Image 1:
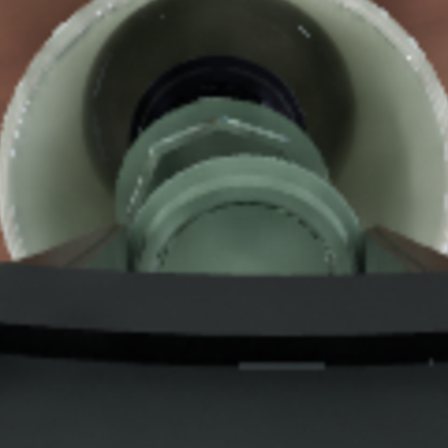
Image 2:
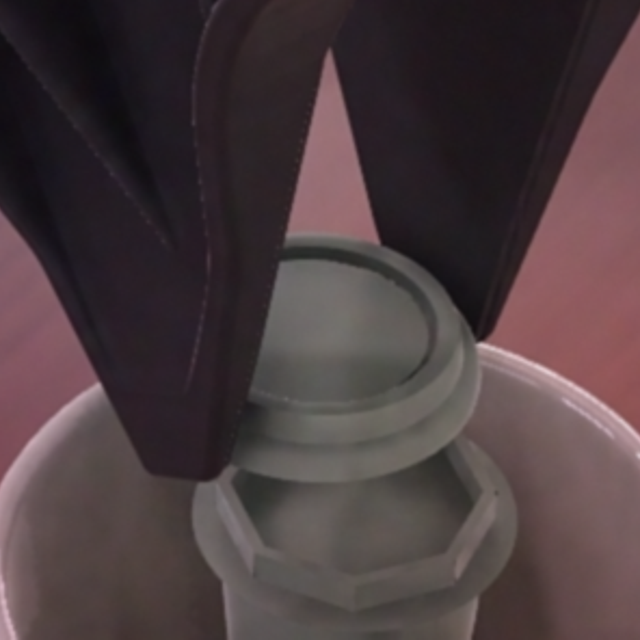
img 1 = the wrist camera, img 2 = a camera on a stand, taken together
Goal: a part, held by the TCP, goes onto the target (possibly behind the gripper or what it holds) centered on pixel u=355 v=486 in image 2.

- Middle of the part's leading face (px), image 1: (245, 268)
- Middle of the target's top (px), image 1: (224, 210)
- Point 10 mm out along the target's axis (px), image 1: (227, 228)
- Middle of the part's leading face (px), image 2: (312, 373)
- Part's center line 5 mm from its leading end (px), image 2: (315, 337)
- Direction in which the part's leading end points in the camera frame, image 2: [-0.07, 0.78, 0.62]
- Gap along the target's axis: 14.8 mm
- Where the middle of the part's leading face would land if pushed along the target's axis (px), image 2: (308, 472)
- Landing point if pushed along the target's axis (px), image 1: (240, 238)
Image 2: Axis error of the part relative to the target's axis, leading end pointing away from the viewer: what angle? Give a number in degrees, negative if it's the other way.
-3
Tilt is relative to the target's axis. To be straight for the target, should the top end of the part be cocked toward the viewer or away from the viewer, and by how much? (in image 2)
Toward the viewer, 3°
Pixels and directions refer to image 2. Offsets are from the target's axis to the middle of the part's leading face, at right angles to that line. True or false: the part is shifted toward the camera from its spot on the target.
False
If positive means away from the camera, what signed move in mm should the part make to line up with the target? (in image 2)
-1.9 mm
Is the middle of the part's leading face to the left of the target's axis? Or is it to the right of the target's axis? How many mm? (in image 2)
Left, 5.2 mm
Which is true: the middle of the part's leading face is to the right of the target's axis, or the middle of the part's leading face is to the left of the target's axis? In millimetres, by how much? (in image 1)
Right, 1.8 mm
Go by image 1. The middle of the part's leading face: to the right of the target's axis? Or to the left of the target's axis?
Right
